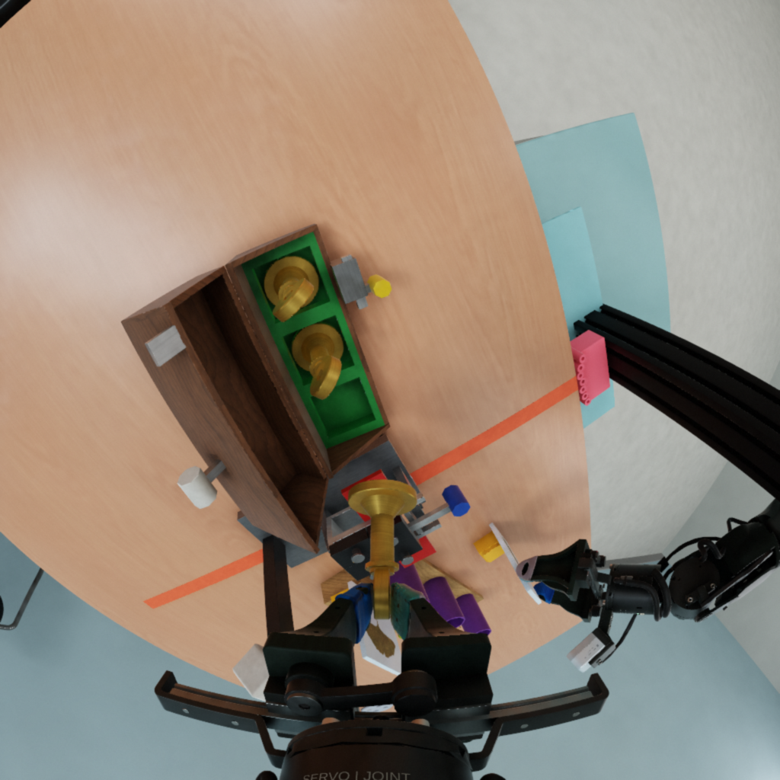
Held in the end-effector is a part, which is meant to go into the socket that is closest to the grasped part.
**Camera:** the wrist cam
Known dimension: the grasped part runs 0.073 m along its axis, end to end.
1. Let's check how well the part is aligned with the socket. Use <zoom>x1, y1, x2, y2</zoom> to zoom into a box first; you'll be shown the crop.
<zoom>170, 290, 560, 680</zoom>
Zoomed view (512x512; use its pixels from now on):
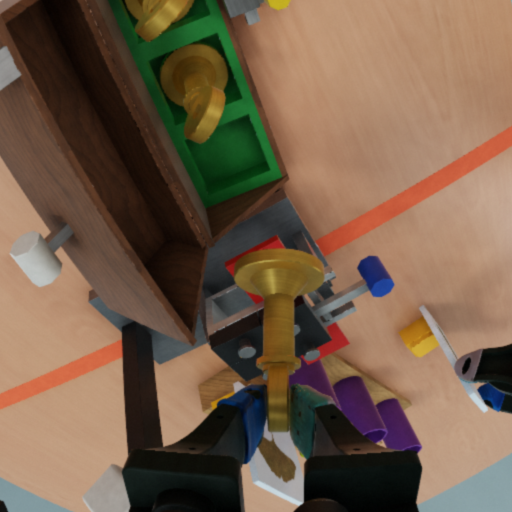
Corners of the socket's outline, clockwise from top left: [181, 140], [248, 113], [270, 170], [208, 195]
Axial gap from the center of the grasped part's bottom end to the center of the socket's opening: 105.6 mm
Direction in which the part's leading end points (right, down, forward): [0.00, -0.75, 0.66]
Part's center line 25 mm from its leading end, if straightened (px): [294, 308]
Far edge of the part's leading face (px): [289, 286]
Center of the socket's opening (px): [227, 156]
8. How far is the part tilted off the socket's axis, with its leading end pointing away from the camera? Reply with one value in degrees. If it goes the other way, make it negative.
-19
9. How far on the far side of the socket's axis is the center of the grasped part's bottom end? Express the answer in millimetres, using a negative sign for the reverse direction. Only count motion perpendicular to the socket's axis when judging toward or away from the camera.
1.8
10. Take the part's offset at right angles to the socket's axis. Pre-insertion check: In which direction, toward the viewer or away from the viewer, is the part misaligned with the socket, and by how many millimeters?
Away from the viewer, 1.8 mm
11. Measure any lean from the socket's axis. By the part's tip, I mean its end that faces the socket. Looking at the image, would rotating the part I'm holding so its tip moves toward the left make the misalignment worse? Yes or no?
No
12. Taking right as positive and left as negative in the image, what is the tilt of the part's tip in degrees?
18°
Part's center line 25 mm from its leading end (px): [278, 320]
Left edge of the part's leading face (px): [235, 270]
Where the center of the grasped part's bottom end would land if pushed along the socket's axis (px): [237, 155]
